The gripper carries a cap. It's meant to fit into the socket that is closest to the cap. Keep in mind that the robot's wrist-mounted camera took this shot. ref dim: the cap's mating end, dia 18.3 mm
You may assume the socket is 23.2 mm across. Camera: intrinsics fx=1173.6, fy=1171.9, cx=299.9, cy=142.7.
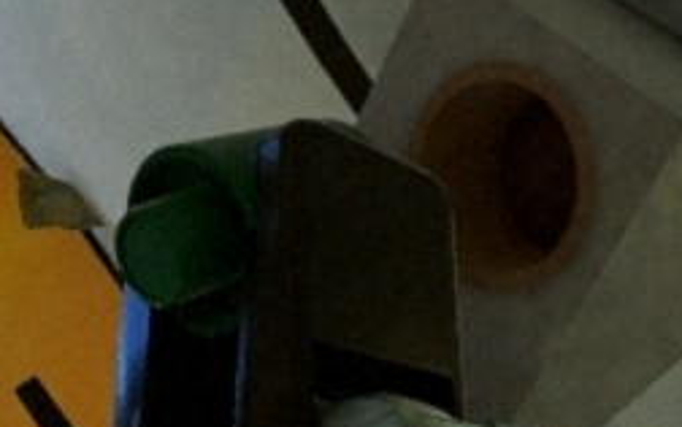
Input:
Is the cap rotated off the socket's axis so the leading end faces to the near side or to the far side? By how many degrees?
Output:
3° to the far side
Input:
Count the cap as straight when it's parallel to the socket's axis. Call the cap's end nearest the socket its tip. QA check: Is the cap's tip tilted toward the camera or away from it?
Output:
The tip is tilted 3° away from the camera.
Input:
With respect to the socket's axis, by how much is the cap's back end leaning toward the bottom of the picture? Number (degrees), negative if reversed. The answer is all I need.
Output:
+12
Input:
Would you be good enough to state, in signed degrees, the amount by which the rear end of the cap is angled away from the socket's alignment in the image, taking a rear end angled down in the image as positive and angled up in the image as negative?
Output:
+12°
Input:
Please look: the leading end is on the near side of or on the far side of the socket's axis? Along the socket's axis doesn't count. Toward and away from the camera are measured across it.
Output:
far side
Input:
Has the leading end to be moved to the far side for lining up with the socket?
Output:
no
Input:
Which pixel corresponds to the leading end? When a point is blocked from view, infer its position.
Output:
(337, 186)
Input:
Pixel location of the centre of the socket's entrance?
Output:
(493, 176)
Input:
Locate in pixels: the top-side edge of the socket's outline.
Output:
(486, 79)
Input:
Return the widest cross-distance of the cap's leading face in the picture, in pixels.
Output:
145
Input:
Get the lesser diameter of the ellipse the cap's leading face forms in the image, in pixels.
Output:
106
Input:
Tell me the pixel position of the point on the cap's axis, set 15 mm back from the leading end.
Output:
(241, 223)
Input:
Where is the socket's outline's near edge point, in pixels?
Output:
(577, 171)
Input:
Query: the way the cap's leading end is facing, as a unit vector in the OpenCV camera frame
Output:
[0.66, -0.21, 0.72]
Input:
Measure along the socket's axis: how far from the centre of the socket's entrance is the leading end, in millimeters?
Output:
21.7 mm
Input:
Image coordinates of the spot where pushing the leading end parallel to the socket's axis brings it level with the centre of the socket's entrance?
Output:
(463, 178)
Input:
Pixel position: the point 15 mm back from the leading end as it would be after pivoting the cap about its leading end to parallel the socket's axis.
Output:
(231, 193)
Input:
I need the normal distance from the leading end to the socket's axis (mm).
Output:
4.6
